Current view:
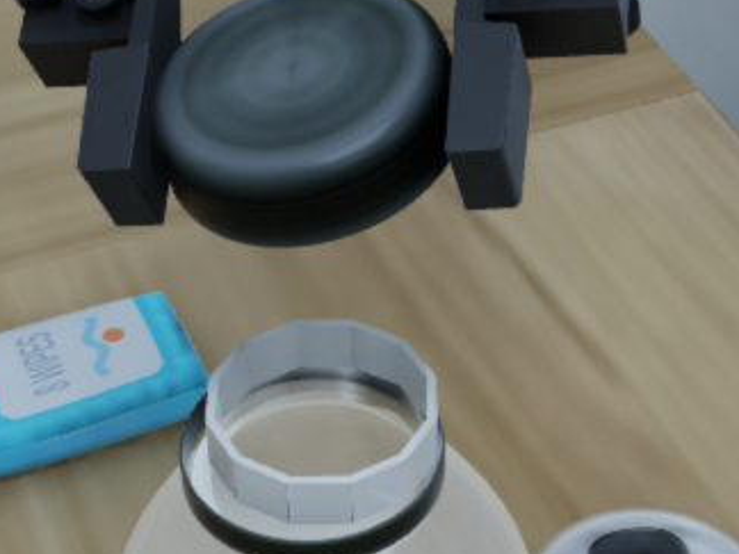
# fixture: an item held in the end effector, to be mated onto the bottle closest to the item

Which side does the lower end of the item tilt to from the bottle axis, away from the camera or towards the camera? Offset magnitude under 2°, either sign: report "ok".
away
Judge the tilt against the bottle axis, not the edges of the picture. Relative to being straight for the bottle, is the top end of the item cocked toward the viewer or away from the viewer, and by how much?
Toward the viewer, 5°
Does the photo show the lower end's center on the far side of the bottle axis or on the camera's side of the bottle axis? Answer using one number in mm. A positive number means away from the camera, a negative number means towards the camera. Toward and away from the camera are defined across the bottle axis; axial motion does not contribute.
2.7
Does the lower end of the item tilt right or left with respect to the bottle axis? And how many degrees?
13° right
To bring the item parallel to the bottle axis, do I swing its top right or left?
right
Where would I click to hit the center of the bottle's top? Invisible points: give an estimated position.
[320, 398]
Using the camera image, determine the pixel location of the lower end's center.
[316, 137]
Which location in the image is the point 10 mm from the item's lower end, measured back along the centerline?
[297, 83]
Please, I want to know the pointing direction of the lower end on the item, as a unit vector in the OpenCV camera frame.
[0.23, 0.67, 0.71]
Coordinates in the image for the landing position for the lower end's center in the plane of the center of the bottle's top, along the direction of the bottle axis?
[326, 385]
